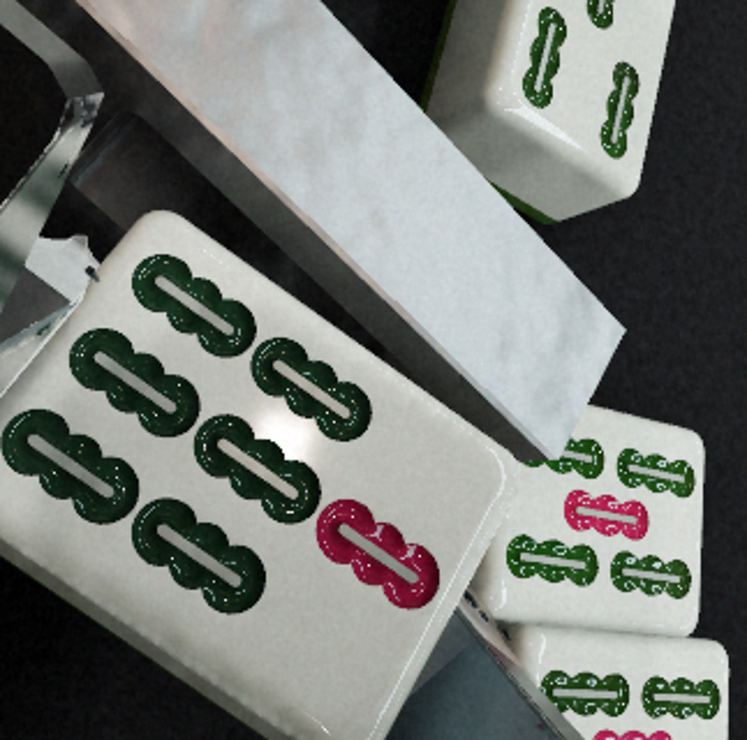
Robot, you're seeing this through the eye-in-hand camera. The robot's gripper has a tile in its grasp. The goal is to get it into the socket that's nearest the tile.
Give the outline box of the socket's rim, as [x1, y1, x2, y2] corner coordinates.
[62, 102, 443, 419]
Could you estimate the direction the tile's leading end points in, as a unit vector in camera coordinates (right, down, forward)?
[0.52, -0.76, 0.39]
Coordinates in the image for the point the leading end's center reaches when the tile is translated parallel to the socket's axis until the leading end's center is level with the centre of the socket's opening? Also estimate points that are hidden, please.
(348, 321)
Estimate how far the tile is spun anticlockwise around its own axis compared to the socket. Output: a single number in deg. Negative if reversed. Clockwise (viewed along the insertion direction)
16
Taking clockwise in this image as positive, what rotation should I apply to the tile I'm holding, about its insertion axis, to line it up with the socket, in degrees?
+16°
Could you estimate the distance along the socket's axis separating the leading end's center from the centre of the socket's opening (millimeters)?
6 mm
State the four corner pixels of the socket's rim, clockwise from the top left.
(126, 102), (443, 402), (335, 419), (62, 175)
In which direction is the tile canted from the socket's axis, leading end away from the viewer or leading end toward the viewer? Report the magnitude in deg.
toward, 1°
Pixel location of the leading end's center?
(319, 362)
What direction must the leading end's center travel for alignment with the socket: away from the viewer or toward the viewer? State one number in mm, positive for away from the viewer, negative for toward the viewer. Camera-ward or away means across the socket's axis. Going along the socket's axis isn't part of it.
7
